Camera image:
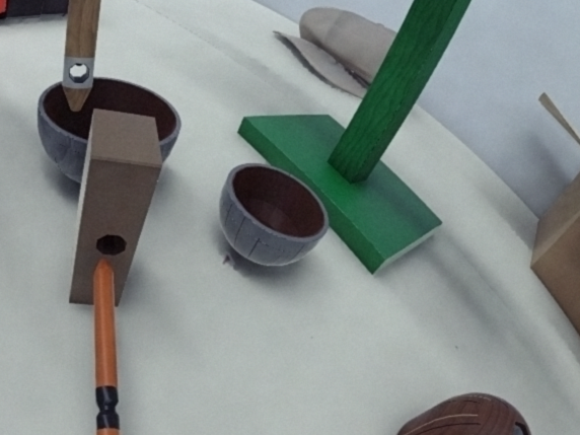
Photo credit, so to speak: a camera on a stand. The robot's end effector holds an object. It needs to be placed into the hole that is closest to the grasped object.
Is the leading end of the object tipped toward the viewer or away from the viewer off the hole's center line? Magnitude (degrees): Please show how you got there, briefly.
If it were straight, the object would be seen about 51° from end-on
It's seen about 52° from end-on
Its rear end leans 52 - 51 = 1° away from the viewer, so its leading end points toward the viewer
=> 1 deg toward
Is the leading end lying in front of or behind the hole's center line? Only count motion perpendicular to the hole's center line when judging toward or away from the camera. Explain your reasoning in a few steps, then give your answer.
Leading end at [103, 260], hole at [111, 245]
Gap along the axis ≈ 2.6 mm
Pushed straight in, it lands at [103, 255]
Its miss has a component of 10.0 px away from the viewer
Scale that way ≈ 1.81 px/mm
Offset = 10.0 / 1.81 = 5.5 mm
=> Behind
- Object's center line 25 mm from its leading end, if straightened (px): [103, 320]
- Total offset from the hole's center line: 6.2 mm
